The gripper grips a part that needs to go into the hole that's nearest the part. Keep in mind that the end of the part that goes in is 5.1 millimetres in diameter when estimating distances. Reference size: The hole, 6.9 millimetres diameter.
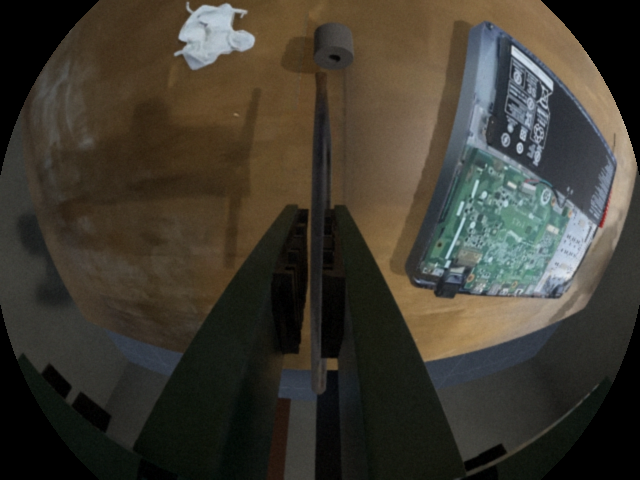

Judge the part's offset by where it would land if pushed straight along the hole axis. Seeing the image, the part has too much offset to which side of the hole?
The left
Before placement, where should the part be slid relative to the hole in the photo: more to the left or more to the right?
It should be slid more to the right.
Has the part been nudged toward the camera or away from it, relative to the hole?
Toward it
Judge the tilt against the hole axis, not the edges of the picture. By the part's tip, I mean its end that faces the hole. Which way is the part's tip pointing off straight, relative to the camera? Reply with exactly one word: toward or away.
toward
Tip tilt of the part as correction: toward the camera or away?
As correction, the tip should be tilted 4° away from the camera.
